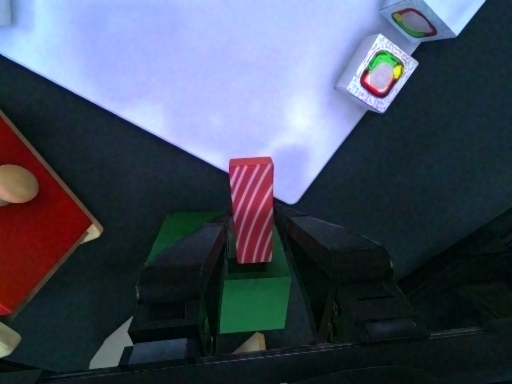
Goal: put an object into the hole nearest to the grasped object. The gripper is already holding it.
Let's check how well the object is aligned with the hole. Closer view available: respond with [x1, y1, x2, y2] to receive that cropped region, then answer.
[120, 110, 310, 300]
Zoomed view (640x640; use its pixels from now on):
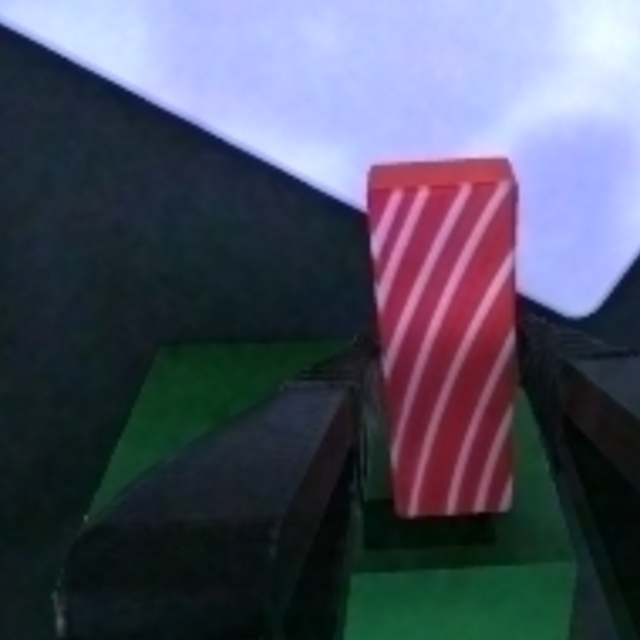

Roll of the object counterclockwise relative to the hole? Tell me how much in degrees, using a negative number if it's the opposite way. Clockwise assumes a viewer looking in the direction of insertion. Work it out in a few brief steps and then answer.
Across its leading end, its midline runs from [396, 499] to [509, 492]
Matched to the hole, that would run from [396, 501] to [509, 490]
So it's rolled about 2° clockwise
Answer: -2

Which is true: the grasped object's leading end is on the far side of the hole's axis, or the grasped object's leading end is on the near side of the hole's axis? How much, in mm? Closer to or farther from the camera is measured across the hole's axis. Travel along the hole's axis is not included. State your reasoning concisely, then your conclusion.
Leading end at [452, 496], hole at [428, 521]
Gap along the axis ≈ 3.9 mm
Pushed straight in, it lands at [452, 509]
Its miss has a component of 12.2 px to the far side
Scale that way ≈ 3.43 px/mm
Offset = 12.2 / 3.43 = 3.6 mm
Answer: Far side, 3.6 mm

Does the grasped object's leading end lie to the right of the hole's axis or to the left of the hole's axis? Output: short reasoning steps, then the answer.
Leading end at [452, 496], hole at [428, 521]
Gap along the axis ≈ 3.9 mm
Pushed straight in, it lands at [452, 509]
Its miss has a component of 23.7 px right
Scale that way ≈ 4.68 px/mm
Offset = 23.7 / 4.68 = 5.1 mm
Answer: Right

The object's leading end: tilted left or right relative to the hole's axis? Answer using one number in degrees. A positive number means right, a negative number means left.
+3

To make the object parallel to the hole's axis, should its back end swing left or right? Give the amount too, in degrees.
Right, 3°

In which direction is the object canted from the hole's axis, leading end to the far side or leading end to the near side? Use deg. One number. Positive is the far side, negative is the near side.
+3
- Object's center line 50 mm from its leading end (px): [444, 298]
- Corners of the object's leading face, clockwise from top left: [396, 480], [506, 473], [512, 512], [395, 520]
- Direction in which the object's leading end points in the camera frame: [0.03, 0.86, 0.51]
